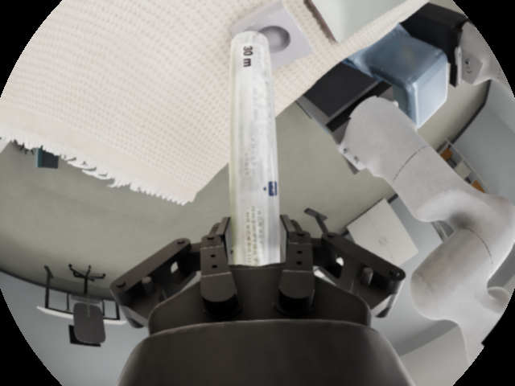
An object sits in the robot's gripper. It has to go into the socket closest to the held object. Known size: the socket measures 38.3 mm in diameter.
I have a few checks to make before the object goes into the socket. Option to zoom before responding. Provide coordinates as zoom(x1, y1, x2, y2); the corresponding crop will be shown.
zoom(160, 10, 320, 170)
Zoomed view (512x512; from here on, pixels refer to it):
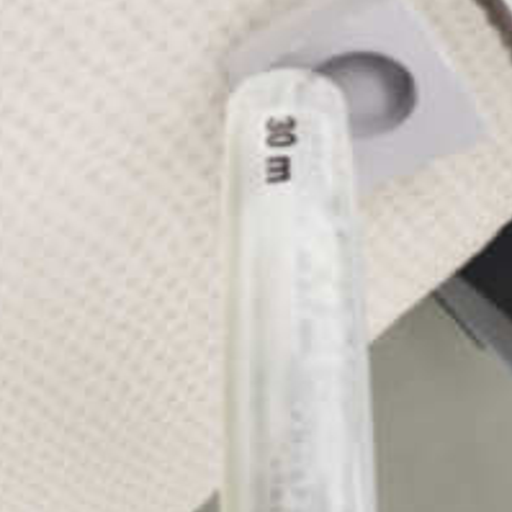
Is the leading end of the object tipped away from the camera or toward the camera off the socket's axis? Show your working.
If it were straight, the object would be seen about 33° from end-on
It's seen about 45° from end-on
Its back end leans 45 - 33 = 12° away from the camera, so its leading end points toward the camera
Final answer: toward
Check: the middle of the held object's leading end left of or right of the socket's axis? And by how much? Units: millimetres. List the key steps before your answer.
Leading end at x=286, y=106, socket at x=359, y=97
Gap along the axis ≈ 10.5 mm
Pushed straight in, it lands at x=285, y=90
Its miss has a component of 72.7 px left
Scale that way ≈ 3.07 px/mm
Offset = 72.7 / 3.07 = 23.7 mm
Final answer: left, 23.7 mm
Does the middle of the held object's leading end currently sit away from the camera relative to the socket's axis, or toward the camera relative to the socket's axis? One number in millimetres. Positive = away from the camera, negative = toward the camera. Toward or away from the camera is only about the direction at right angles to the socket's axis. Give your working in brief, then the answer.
Leading end at x=286, y=106, socket at x=359, y=97
Gap along the axis ≈ 10.5 mm
Pushed straight in, it lands at x=285, y=90
Its miss has a component of 14.5 px toward the camera
Scale that way ≈ 2.32 px/mm
Offset = 14.5 / 2.32 = 6.2 mm
Final answer: -6.2
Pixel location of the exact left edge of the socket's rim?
x=301, y=102
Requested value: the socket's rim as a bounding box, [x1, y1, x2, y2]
[301, 51, 417, 138]
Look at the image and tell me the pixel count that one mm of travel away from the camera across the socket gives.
2.3
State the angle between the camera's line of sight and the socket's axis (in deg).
33 deg
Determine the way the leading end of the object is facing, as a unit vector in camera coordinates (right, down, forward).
[-0.03, -1.00, -0.02]
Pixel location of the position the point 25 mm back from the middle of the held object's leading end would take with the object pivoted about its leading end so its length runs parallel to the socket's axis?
x=288, y=150
